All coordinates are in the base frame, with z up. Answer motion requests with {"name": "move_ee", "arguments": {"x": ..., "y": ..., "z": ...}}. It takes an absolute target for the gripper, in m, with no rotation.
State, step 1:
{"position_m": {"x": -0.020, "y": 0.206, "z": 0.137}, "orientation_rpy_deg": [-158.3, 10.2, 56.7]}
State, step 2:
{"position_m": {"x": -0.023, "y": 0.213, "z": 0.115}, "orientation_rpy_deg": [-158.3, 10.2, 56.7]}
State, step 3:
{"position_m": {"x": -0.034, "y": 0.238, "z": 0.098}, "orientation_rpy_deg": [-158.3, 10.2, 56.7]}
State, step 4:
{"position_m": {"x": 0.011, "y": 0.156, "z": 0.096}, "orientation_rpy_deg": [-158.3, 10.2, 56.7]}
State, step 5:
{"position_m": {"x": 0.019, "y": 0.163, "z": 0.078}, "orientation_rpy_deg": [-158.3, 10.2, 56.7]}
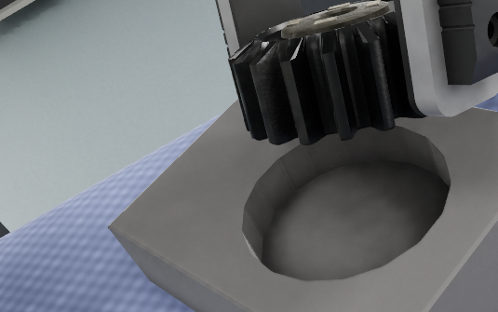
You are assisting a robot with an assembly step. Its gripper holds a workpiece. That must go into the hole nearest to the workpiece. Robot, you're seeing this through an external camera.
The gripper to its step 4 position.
{"name": "move_ee", "arguments": {"x": 0.011, "y": 0.156, "z": 0.096}}
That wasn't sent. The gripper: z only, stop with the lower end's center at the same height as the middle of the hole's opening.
{"name": "move_ee", "arguments": {"x": 0.019, "y": 0.163, "z": 0.060}}
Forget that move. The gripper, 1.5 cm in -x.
{"name": "move_ee", "arguments": {"x": 0.004, "y": 0.163, "z": 0.078}}
